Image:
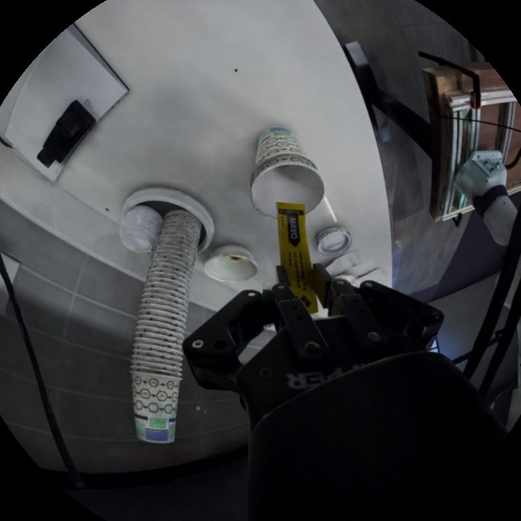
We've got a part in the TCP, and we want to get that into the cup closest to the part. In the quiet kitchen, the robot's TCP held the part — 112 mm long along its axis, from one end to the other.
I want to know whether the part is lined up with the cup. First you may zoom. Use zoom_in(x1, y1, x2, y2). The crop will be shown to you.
zoom_in(200, 90, 430, 320)
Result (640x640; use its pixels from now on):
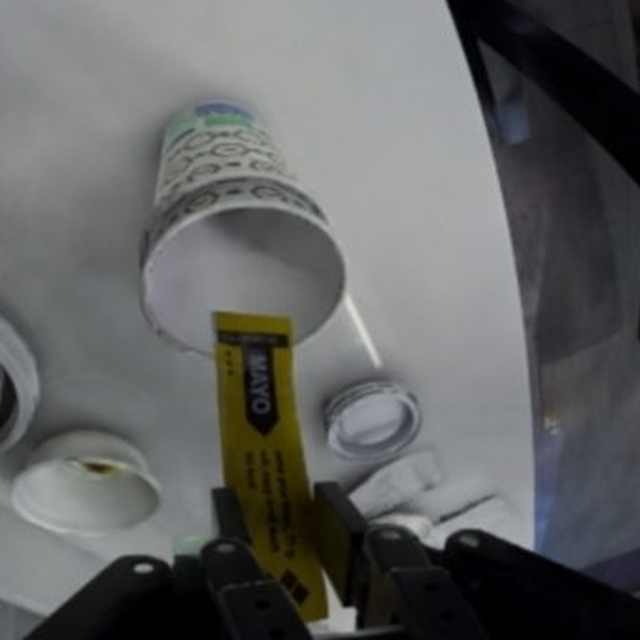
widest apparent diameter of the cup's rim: 199 px
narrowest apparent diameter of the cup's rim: 148 px
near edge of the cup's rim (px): [228, 209]
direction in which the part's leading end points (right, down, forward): [-0.03, -0.92, 0.39]
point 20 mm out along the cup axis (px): [252, 323]
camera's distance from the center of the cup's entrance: 24.8 cm
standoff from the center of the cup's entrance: 31.7 mm
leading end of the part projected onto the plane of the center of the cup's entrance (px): [240, 260]
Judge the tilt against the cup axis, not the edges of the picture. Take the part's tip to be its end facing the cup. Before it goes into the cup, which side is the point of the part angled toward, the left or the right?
It's angled toward the right.
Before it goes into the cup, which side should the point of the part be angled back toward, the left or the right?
It should be angled back toward the left.
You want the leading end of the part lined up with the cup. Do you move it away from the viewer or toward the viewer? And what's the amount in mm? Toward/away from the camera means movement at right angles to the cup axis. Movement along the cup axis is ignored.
16.8 mm away
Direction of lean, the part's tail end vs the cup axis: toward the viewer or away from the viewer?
away
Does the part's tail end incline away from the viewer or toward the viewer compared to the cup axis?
away
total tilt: 8.8 deg
